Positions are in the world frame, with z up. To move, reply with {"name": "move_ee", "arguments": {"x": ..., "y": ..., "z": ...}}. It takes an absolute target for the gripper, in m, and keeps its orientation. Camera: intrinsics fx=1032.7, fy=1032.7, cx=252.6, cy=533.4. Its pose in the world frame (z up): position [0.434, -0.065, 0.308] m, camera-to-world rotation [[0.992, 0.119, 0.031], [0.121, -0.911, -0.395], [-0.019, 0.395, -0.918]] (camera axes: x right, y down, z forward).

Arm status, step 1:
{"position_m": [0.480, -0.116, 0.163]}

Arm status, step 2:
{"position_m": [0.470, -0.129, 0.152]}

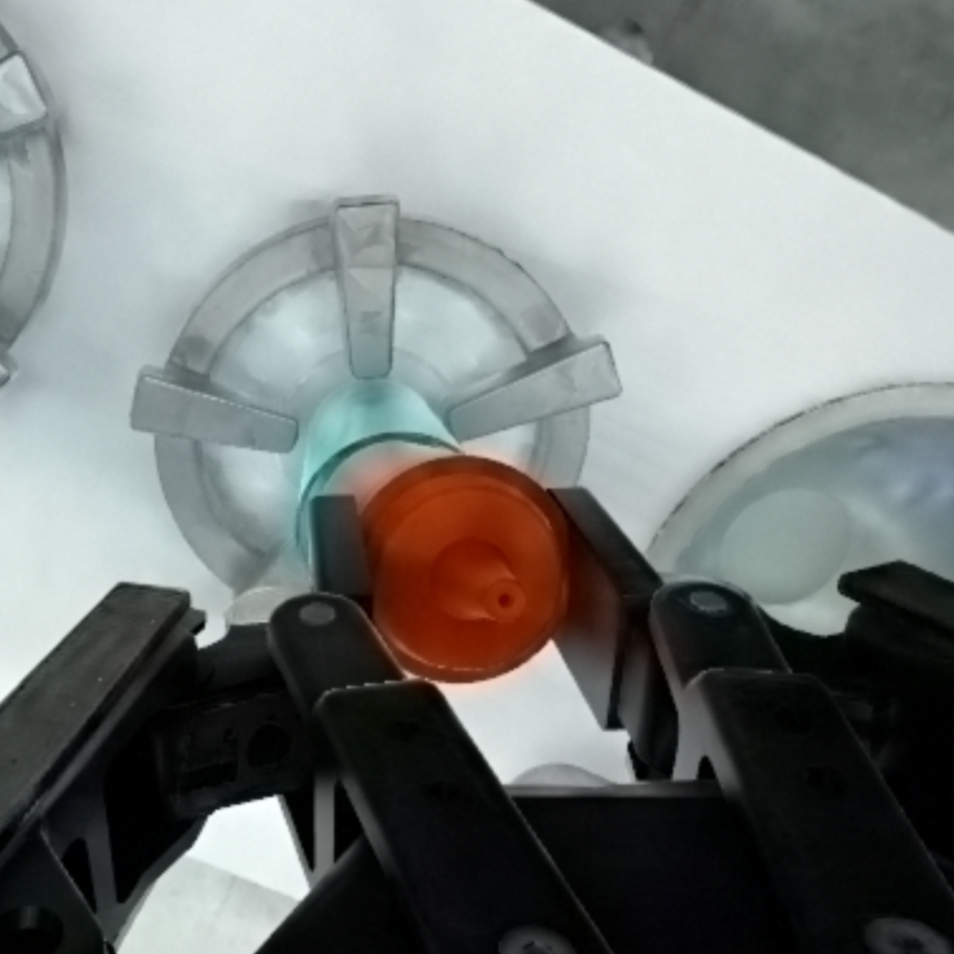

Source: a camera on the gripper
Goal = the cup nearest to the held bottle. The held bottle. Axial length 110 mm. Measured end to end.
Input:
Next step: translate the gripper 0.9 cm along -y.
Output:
{"name": "move_ee", "arguments": {"x": 0.470, "y": -0.138, "z": 0.152}}

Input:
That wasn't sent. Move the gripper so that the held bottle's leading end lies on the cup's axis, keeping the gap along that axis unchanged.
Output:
{"name": "move_ee", "arguments": {"x": 0.472, "y": -0.134, "z": 0.152}}
